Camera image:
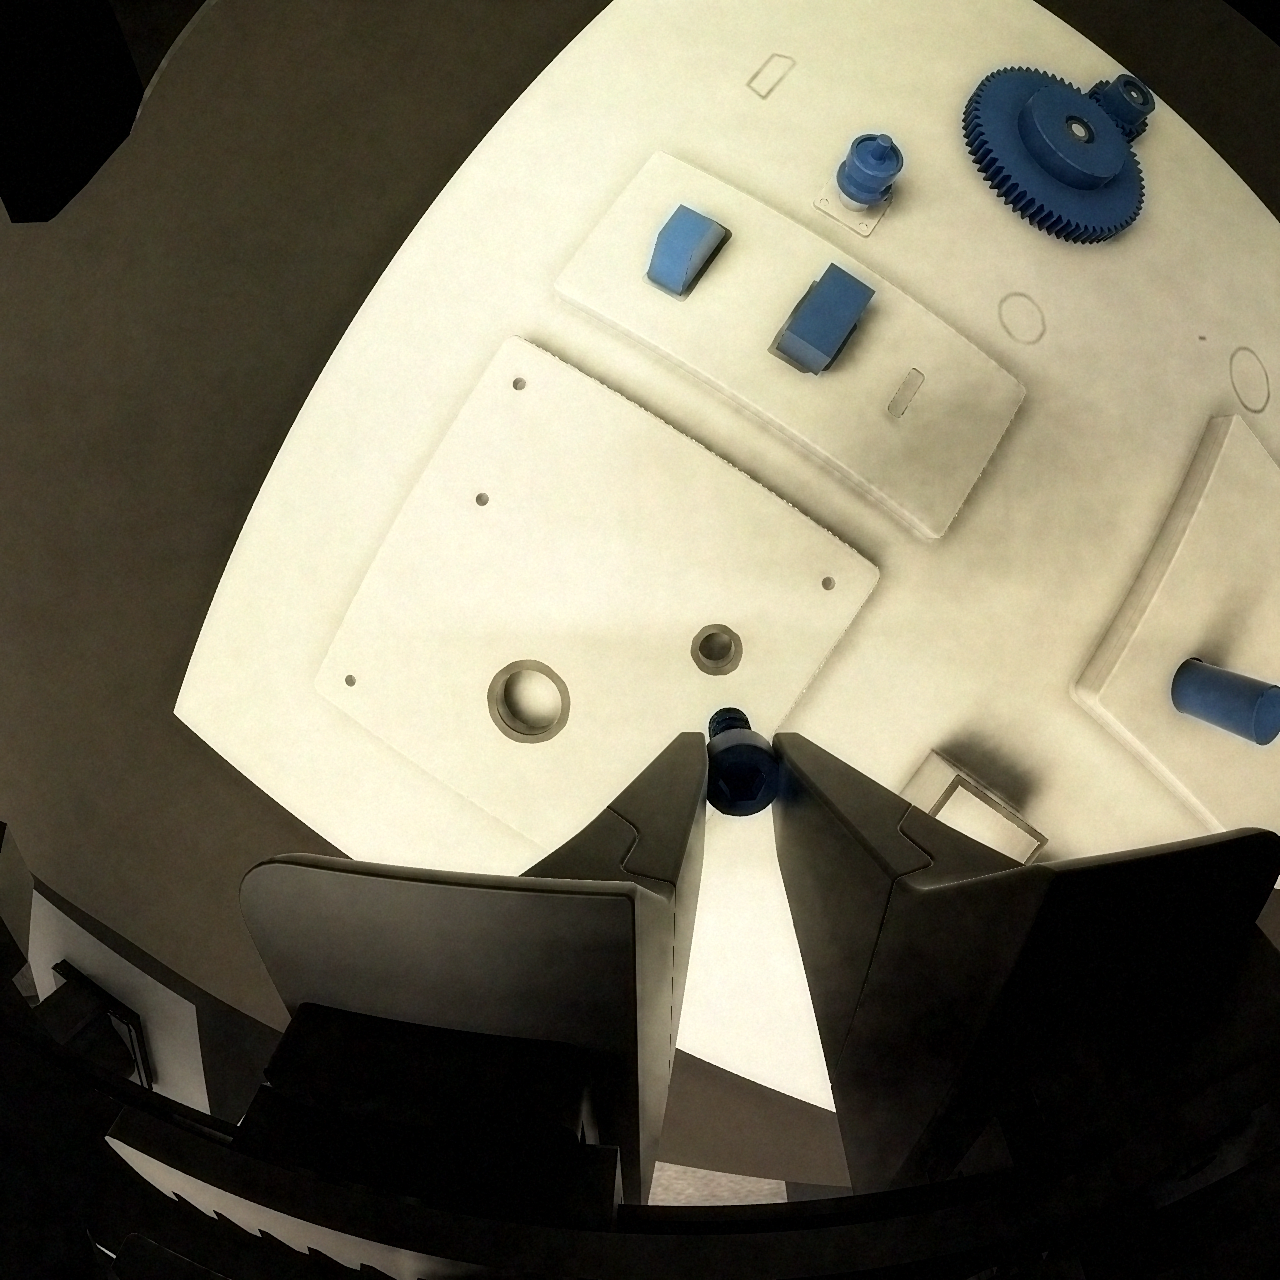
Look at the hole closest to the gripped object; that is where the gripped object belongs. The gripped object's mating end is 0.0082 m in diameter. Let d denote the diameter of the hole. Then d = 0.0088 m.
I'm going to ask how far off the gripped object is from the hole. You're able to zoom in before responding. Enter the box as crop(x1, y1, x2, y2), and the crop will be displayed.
crop(610, 600, 820, 810)
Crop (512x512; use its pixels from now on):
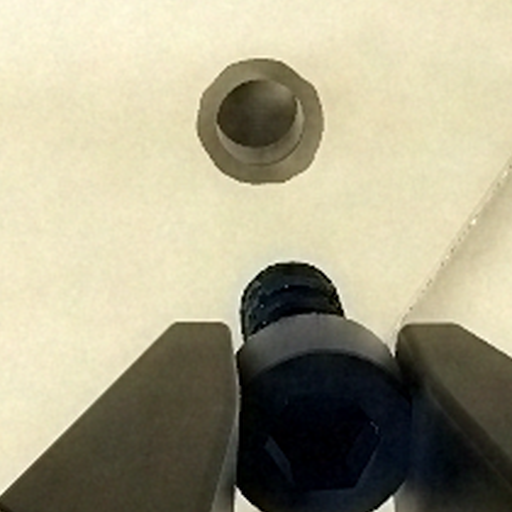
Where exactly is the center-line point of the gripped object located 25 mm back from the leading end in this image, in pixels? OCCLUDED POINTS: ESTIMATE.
[317, 423]
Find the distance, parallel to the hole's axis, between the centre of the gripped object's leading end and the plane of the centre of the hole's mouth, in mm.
Can't tell exactly from nearly end-on: about 20 to 37 mm. A look from the side would settle it.
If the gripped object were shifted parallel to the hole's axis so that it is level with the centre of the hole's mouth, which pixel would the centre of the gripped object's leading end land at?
[266, 216]
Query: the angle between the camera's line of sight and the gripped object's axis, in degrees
19 deg
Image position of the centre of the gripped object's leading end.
[289, 307]
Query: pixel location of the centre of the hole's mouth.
[260, 122]
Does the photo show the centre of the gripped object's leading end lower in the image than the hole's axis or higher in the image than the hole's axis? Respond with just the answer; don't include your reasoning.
lower
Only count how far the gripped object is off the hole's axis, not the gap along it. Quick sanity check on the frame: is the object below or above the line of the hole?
Below
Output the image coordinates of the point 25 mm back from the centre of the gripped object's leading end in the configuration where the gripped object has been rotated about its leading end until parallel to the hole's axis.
[314, 413]
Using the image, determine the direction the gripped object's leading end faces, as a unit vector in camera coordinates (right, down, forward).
[0.05, -0.19, 0.98]
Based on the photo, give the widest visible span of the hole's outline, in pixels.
88 px
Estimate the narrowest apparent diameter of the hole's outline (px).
86 px
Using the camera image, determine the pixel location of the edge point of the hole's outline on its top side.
[261, 78]
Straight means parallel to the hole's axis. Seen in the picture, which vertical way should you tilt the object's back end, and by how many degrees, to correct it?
Up, 2°
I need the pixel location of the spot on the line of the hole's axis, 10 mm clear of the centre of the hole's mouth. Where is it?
[266, 141]
